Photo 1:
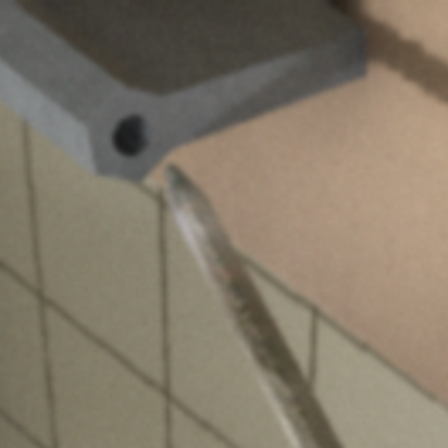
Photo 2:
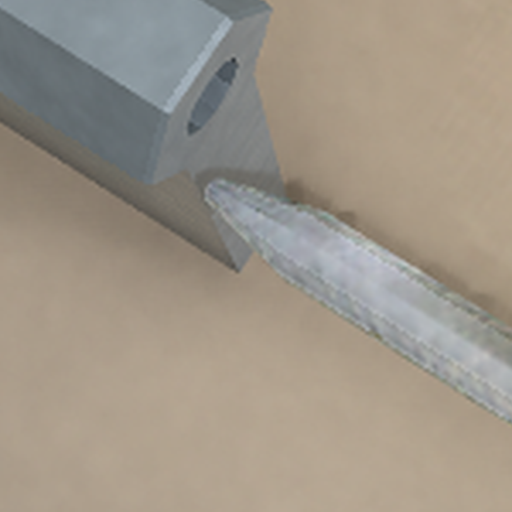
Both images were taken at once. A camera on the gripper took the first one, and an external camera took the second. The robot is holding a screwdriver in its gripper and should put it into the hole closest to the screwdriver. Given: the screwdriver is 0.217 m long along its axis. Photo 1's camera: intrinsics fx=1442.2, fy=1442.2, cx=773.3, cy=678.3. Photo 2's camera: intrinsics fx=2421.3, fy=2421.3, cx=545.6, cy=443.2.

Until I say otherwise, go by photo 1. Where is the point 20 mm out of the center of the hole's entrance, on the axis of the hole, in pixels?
(223,206)

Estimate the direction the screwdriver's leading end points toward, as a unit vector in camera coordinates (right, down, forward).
[-0.50, -0.76, 0.42]

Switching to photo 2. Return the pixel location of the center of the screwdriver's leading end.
(214,190)

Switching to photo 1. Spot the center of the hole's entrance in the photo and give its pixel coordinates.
(132,136)

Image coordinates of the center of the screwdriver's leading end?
(171,169)

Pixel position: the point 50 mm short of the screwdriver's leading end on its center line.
(296,404)

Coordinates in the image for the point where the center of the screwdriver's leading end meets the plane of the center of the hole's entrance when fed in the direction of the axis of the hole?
(157,159)

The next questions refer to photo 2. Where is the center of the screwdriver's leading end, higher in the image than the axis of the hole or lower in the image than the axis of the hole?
lower

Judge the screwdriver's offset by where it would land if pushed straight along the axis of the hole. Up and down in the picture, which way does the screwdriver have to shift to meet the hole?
Up

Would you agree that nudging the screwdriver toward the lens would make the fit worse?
No

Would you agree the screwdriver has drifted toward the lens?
No

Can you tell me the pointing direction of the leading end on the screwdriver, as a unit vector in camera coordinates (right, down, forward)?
[-0.78, -0.50, 0.38]

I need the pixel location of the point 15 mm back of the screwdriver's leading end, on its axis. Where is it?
(376,291)

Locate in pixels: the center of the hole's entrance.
(212,96)

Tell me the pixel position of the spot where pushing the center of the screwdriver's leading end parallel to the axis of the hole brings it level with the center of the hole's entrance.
(178,167)

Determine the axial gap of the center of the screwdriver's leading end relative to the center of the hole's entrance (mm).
3.0 mm

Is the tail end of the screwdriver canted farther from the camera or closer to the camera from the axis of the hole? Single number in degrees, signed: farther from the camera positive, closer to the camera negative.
-19.1
